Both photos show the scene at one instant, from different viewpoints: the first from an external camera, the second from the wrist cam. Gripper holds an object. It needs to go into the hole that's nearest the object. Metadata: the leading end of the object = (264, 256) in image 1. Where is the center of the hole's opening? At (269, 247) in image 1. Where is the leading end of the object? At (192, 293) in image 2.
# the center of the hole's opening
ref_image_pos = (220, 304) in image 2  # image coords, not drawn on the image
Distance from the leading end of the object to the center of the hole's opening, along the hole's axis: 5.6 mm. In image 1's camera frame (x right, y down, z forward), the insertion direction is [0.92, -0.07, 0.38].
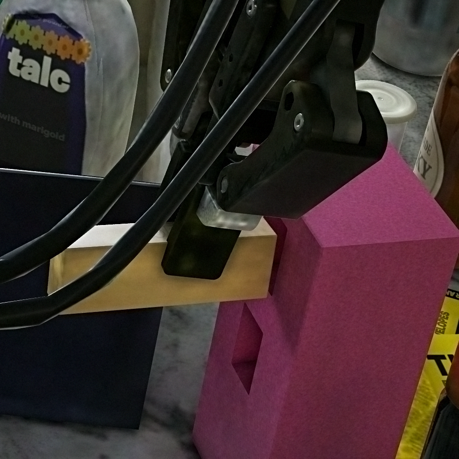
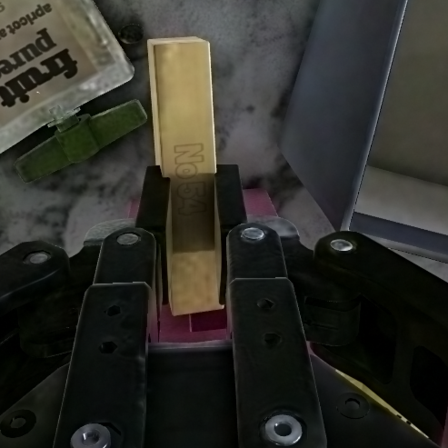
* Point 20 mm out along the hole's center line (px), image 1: (217, 251)
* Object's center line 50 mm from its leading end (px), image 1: (128, 266)
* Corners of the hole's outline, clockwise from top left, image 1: (267, 197), (287, 228), (271, 296), (252, 265)
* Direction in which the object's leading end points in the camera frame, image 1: [0.93, -0.06, 0.37]
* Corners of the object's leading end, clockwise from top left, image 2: (163, 279), (210, 273), (224, 309), (172, 316)
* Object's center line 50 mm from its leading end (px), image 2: (182, 129)
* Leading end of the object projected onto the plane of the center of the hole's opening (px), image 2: (193, 311)
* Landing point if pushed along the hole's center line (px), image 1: (279, 255)
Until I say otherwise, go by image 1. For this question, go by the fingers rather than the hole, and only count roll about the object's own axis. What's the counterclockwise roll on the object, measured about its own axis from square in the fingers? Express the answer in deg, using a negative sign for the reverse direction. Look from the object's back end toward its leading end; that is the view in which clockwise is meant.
8
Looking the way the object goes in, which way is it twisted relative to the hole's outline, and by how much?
Counterclockwise, 6°
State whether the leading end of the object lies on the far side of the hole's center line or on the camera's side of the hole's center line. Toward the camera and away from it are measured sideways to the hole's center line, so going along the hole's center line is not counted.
Camera's side
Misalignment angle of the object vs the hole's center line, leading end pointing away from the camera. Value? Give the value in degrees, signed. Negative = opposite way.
0
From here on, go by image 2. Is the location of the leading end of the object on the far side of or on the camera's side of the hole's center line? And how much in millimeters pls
Camera's side, 3 mm
